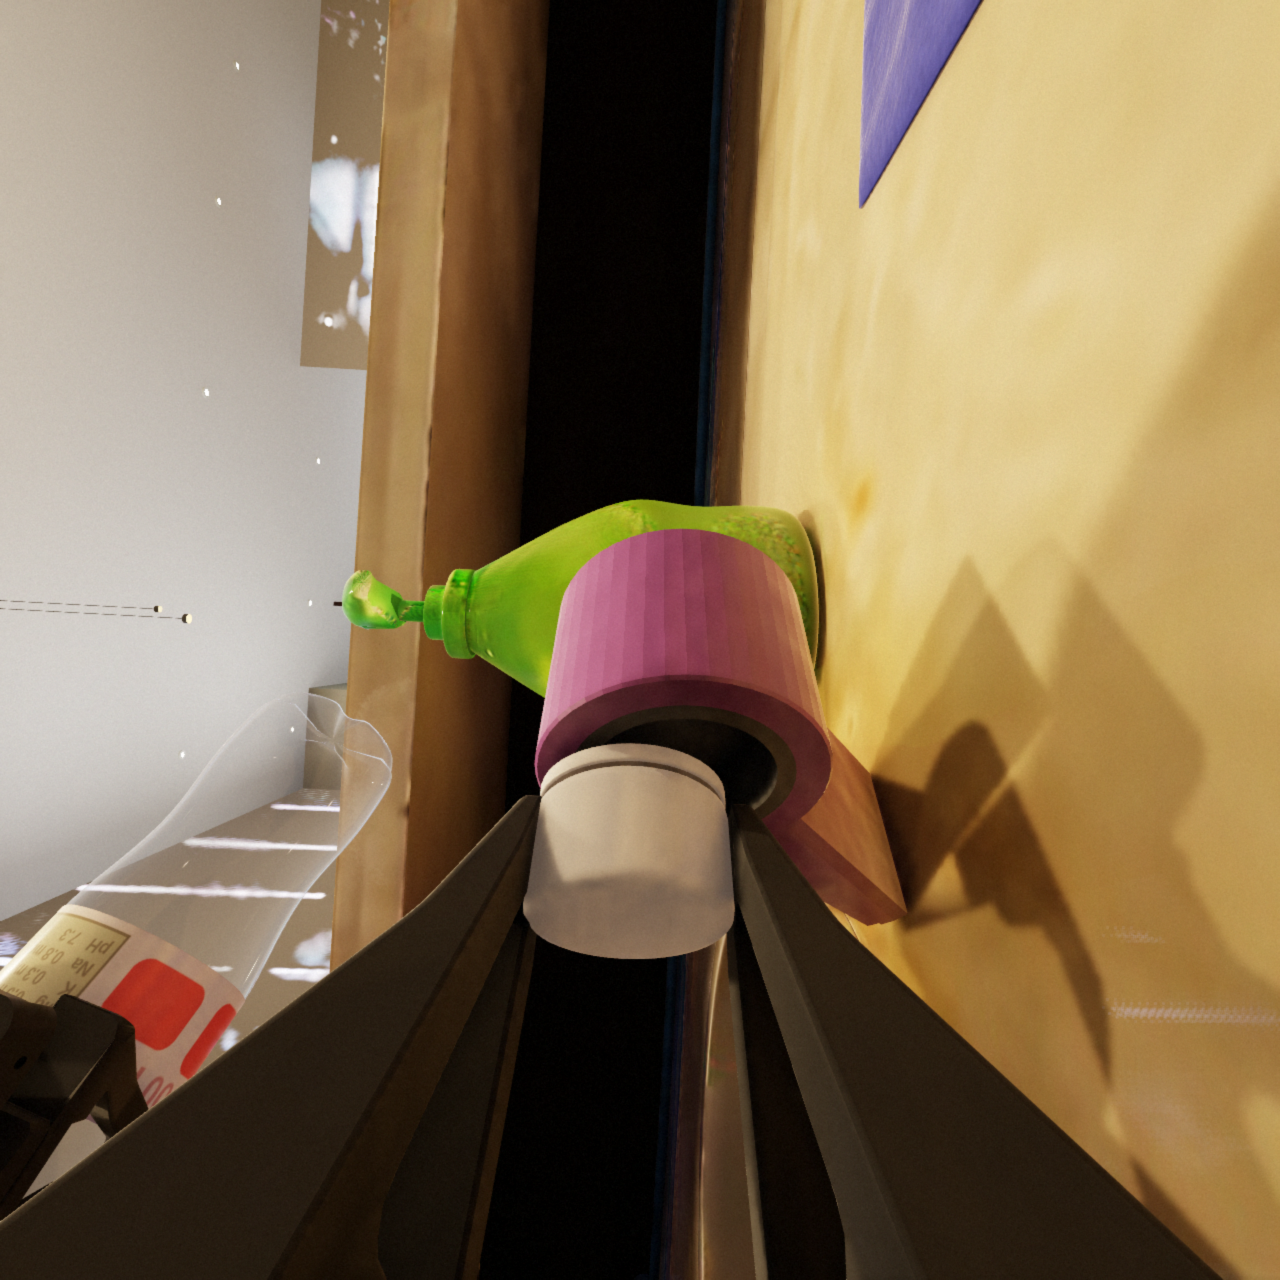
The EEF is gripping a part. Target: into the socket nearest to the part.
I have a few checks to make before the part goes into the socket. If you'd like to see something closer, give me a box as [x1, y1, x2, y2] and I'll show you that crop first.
[350, 610, 860, 1120]
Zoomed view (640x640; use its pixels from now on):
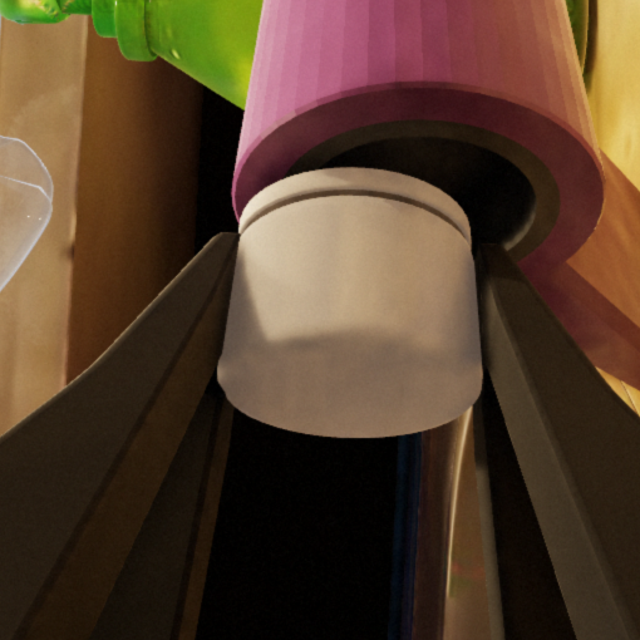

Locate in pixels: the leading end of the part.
(354, 232)

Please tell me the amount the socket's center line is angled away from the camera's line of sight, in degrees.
55°

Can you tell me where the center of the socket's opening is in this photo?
(417, 212)

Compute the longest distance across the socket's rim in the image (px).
237 px

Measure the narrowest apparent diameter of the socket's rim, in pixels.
138 px

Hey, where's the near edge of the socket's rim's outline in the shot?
(421, 136)

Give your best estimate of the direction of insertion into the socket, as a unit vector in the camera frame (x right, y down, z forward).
[0.02, -0.69, 0.73]

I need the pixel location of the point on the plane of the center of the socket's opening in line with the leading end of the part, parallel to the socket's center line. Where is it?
(355, 217)

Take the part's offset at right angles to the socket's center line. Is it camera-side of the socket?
No.

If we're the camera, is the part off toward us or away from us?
away from us

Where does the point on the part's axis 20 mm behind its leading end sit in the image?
(349, 383)

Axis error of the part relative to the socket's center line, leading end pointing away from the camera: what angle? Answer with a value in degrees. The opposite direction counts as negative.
-3

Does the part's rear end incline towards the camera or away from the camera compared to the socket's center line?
Away

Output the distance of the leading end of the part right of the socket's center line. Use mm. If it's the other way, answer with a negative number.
-8.3

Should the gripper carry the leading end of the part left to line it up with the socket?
No

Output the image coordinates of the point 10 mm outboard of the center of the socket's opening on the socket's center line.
(418, 279)

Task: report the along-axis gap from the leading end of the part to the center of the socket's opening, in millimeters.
2.4 mm

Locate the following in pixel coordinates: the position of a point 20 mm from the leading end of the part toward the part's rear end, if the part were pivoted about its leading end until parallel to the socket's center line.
(349, 379)

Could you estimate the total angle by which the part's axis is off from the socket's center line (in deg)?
3°
